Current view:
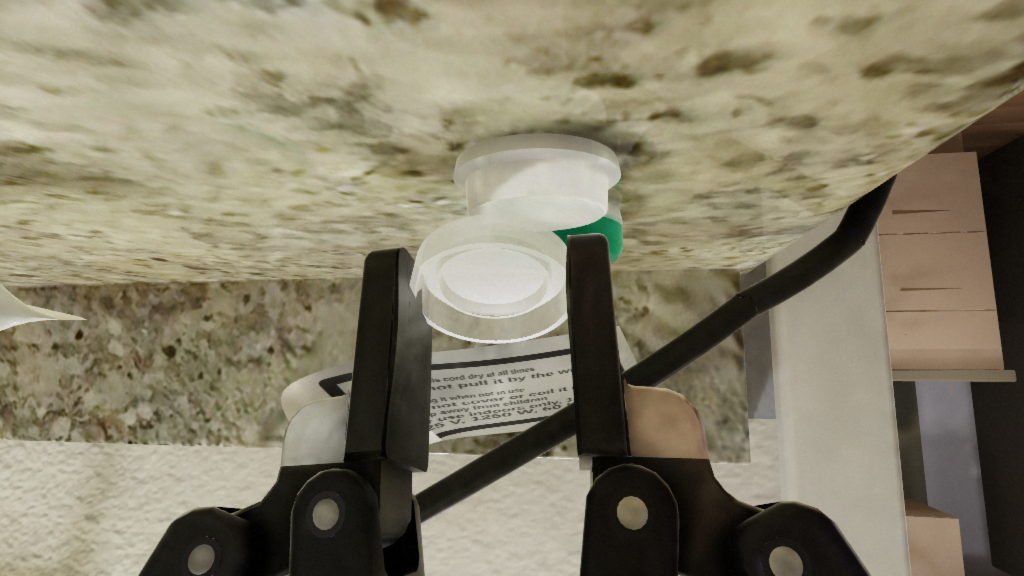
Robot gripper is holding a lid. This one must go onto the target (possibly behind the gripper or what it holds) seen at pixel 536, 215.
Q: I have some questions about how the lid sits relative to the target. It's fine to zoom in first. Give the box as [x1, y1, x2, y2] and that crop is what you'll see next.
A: [290, 130, 640, 480]
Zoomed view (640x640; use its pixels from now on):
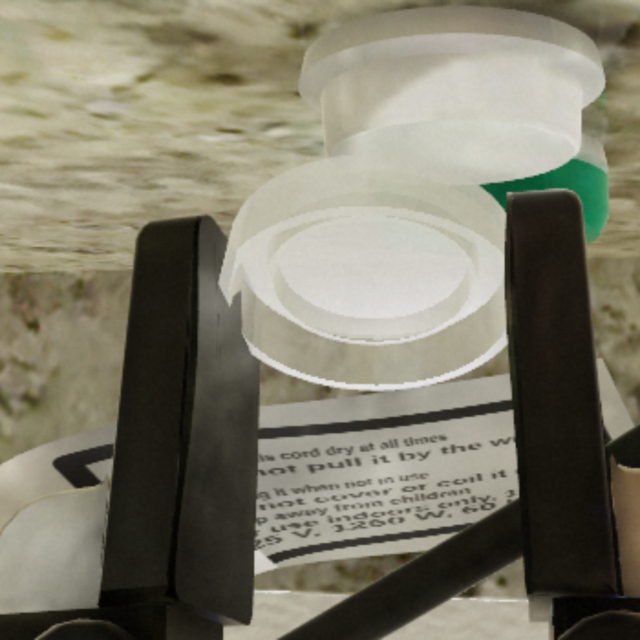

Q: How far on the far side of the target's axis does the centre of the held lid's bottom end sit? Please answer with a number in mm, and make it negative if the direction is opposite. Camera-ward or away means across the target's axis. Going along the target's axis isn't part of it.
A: 3.5

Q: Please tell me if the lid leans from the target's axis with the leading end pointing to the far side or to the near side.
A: Far side

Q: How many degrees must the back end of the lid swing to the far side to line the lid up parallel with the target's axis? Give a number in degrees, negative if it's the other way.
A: 28

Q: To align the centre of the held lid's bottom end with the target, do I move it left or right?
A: Right

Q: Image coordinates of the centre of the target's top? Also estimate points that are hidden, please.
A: [451, 156]

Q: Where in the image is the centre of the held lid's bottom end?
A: [373, 255]

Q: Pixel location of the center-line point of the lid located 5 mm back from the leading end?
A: [371, 292]

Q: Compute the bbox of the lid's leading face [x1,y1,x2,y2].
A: [228, 153, 517, 335]

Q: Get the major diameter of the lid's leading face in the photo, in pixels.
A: 288 px

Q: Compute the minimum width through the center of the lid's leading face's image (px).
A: 182 px

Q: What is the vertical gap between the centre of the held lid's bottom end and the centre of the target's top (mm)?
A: 10.0 mm

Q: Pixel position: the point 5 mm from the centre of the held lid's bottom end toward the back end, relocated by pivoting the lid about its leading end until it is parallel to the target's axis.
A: [372, 301]

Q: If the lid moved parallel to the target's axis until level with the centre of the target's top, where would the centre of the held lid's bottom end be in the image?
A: [374, 165]

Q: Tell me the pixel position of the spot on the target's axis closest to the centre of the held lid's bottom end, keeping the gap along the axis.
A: [451, 249]
